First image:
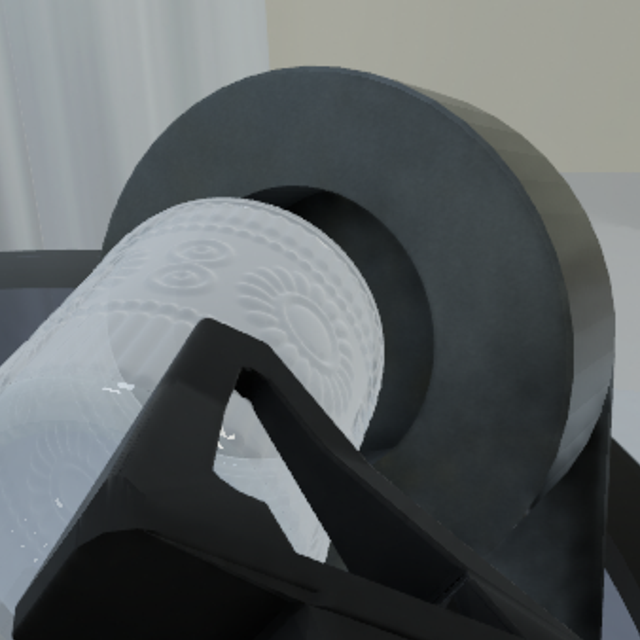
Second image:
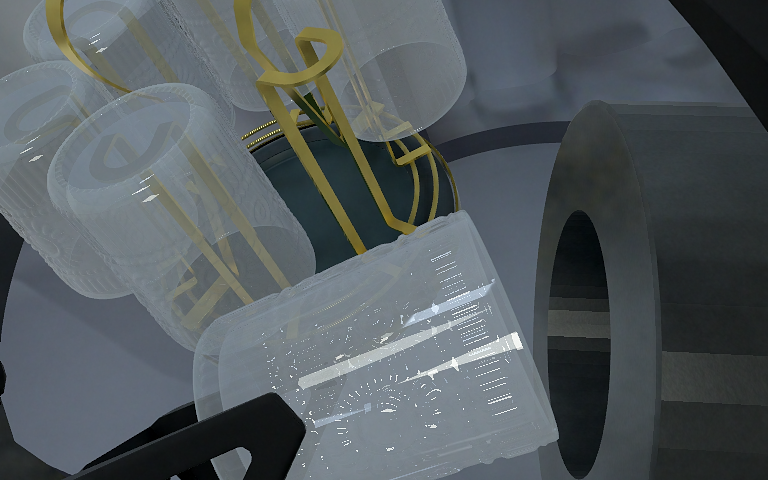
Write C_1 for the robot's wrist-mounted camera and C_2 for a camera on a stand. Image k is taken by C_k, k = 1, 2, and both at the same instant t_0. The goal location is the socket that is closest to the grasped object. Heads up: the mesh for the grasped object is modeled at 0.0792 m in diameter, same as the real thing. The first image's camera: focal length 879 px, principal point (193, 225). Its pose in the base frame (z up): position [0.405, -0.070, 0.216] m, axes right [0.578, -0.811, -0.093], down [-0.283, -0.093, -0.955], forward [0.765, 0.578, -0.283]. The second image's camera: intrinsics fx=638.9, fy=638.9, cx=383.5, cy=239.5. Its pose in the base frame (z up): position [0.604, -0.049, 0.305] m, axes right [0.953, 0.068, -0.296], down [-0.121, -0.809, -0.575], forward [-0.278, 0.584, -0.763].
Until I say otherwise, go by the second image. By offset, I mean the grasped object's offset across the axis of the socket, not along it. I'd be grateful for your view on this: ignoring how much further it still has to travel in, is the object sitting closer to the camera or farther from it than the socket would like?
farther
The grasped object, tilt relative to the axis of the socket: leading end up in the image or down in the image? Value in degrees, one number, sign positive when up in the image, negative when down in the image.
24
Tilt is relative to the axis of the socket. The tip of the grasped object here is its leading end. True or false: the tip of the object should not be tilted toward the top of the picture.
True
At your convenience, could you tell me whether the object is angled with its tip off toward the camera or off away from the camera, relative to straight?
Toward
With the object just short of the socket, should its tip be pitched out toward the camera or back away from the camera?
Back away from the camera
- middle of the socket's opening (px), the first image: (291, 332)
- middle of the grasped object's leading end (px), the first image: (235, 337)
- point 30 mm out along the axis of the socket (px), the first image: (233, 346)
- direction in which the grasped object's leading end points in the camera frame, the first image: [0.29, -0.30, 0.91]
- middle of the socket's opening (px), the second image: (572, 340)
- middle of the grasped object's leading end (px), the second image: (509, 320)
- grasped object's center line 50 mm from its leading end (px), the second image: (367, 374)
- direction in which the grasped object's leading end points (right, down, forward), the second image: [0.92, -0.37, -0.08]
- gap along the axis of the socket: 19.5 mm
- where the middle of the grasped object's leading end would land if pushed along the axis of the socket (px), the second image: (570, 322)
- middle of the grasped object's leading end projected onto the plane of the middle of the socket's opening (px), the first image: (272, 328)
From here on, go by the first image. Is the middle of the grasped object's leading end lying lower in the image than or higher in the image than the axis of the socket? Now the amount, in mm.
higher, 2.2 mm
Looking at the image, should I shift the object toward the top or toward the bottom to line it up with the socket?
Shift it toward the bottom of the image.
